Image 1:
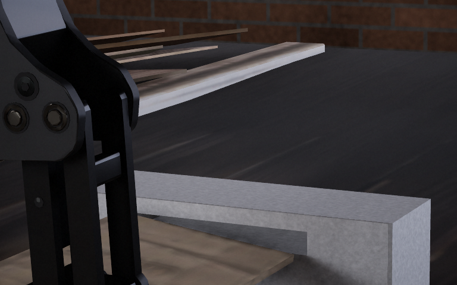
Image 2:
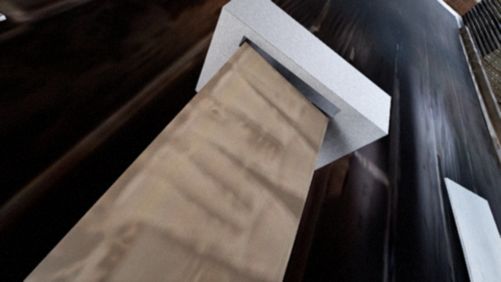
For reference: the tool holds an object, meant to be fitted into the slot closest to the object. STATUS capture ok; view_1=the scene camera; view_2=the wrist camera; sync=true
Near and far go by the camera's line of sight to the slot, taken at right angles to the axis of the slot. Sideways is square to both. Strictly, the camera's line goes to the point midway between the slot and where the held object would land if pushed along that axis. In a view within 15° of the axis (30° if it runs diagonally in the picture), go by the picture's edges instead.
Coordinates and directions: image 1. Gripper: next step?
Turn the object 7.4° counterclockwise, as seen from its rear end. Then push it straight in.
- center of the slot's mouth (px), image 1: (211, 232)
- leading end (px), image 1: (204, 235)
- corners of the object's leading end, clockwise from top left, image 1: (120, 211), (294, 254), (293, 261), (119, 217)
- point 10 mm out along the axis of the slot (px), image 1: (197, 239)
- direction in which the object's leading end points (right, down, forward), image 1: [0.43, -0.17, 0.89]
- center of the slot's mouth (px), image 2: (290, 78)
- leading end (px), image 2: (288, 83)
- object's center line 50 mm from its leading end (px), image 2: (253, 149)
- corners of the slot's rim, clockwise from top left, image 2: (243, 35), (341, 110), (332, 117), (238, 46)
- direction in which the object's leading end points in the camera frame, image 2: [0.40, -0.71, 0.59]
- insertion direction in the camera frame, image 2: [0.42, -0.70, 0.58]
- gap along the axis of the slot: 0.55 cm
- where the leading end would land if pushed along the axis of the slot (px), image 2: (291, 78)
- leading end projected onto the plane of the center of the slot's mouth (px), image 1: (212, 231)
